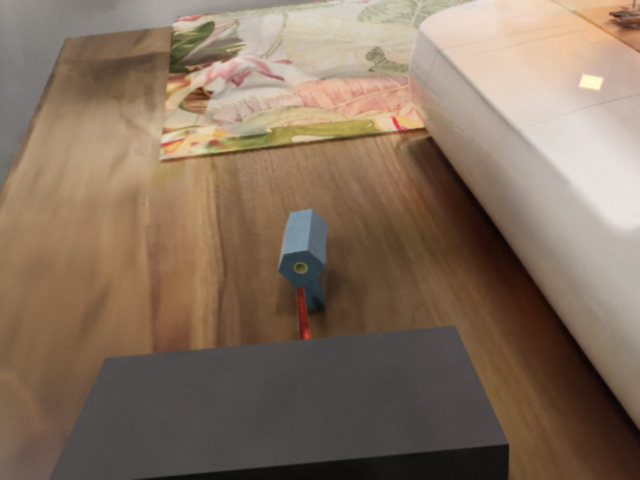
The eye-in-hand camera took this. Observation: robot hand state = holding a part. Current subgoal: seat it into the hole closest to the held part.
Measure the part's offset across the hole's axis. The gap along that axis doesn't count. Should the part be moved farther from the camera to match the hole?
No
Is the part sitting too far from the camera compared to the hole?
Yes
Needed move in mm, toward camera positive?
3.6 mm
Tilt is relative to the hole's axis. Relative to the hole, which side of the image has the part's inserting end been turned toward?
Left
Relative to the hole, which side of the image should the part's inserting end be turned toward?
Right
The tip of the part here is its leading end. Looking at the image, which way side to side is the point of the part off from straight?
Left
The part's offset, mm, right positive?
0.7 mm
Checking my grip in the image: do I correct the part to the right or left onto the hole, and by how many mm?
Left, 0.7 mm
